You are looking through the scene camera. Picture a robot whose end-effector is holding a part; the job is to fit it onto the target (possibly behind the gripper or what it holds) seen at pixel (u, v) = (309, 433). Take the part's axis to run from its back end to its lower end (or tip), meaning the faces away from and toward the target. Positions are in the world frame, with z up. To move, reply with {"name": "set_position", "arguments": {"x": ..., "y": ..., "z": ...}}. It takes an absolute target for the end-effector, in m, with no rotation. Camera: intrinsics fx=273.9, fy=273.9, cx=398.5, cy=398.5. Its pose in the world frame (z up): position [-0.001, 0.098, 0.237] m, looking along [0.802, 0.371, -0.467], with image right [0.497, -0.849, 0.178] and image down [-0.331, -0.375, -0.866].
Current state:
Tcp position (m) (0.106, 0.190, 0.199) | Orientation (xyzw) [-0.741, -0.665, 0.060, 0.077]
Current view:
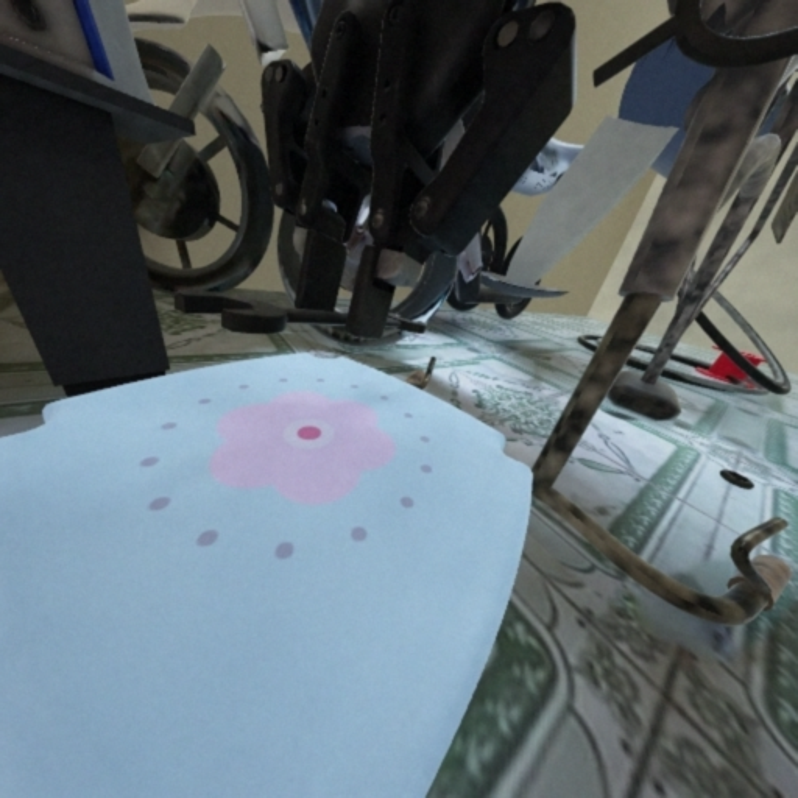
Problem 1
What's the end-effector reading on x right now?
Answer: 0.106

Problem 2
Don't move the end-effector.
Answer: {"name": "set_position", "arguments": {"x": 0.106, "y": 0.190, "z": 0.199}}
